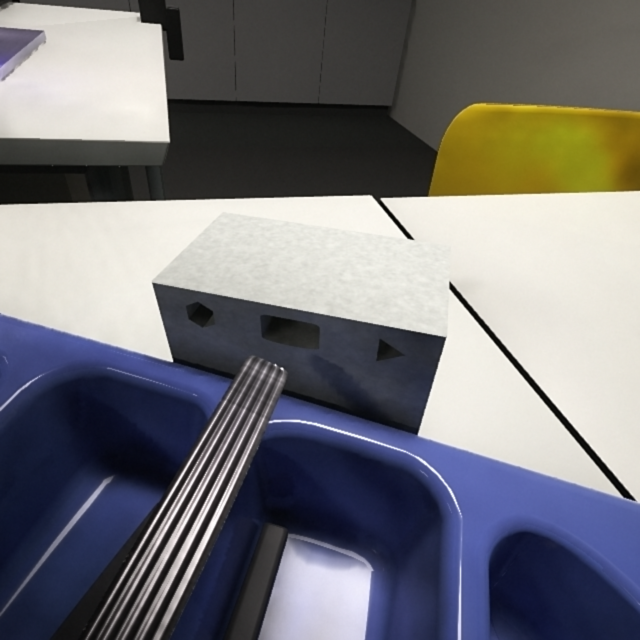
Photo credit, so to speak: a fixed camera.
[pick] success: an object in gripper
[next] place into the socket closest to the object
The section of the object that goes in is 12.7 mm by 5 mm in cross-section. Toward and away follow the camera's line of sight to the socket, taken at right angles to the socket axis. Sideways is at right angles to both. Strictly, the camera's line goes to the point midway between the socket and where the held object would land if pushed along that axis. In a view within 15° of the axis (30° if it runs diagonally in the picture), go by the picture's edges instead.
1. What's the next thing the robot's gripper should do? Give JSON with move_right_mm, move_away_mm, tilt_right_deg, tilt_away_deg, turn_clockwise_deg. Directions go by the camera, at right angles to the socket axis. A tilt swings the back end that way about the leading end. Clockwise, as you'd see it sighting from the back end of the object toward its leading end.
{"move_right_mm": 1.2, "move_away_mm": 1.6, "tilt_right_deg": 1, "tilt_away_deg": -1, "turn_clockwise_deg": -19}
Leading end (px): (267, 367)
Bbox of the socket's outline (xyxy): [260, 314, 319, 349]
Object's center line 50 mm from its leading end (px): (162, 567)
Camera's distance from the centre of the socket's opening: 12.4 cm
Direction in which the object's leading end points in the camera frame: [0.28, -0.61, 0.74]
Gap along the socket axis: 17 mm
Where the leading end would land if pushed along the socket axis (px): (287, 327)
